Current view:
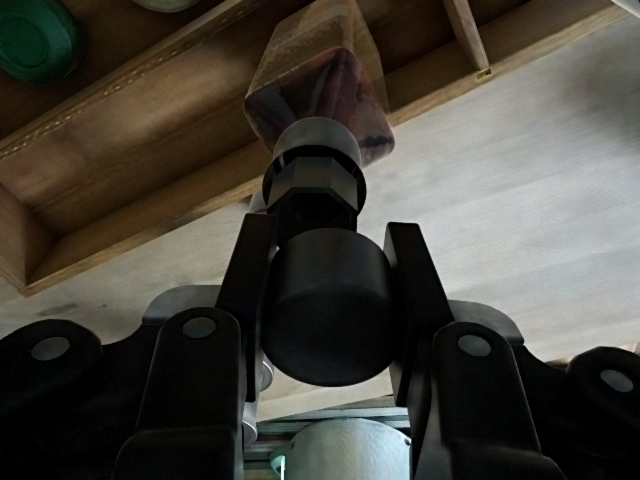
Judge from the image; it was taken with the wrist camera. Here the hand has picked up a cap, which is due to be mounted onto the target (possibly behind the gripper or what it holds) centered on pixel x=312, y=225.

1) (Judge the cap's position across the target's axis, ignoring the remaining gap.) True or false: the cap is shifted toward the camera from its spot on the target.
False
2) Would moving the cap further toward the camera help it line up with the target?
Yes
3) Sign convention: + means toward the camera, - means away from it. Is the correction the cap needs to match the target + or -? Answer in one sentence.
The correction is +.
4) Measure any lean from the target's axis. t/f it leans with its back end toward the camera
true
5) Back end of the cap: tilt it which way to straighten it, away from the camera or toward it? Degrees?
Away from the camera, 2°
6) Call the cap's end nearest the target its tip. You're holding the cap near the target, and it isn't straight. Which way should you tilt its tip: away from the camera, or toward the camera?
toward
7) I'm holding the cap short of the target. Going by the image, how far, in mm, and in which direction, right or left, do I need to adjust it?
4.8 mm, left
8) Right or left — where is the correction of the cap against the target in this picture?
Left
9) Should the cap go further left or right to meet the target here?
left
